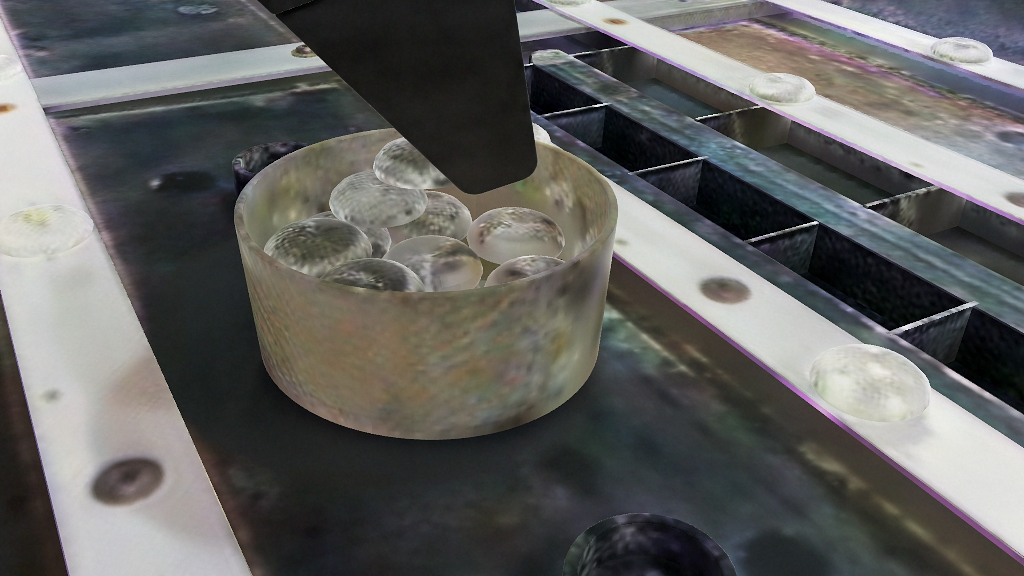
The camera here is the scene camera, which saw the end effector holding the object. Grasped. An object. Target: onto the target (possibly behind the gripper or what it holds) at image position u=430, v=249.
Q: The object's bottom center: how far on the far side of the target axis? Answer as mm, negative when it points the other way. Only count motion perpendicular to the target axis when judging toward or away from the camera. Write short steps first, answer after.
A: Bottom at (427, 170), target at (430, 249)
Gap along the axis ≈ 11.1 mm
Pushed straight on, it lands at (429, 237)
Its miss has a component of 12.4 px farther from the camera
Scale that way ≈ 3.17 px/mm
Offset = 12.4 / 3.17 = 3.9 mm
Final answer: +3.9
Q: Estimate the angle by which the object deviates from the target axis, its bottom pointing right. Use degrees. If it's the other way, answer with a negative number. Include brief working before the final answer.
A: Bottom at (427, 170)
10 mm back along its center line: (423, 103)
If it were straight, that would be at (425, 105)
The difference has a component of 1.9 px left
At about 7.07 px/mm, that's 1.9 / 7.07 = 0.3 mm
Its top leans asin(0.3 / 10) = 2° that way, so its bottom points right
Final answer: +2
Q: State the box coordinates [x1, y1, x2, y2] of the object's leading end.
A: [373, 152, 481, 189]
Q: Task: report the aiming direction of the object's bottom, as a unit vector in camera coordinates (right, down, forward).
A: [0.01, 0.89, 0.46]
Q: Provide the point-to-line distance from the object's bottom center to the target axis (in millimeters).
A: 3.9
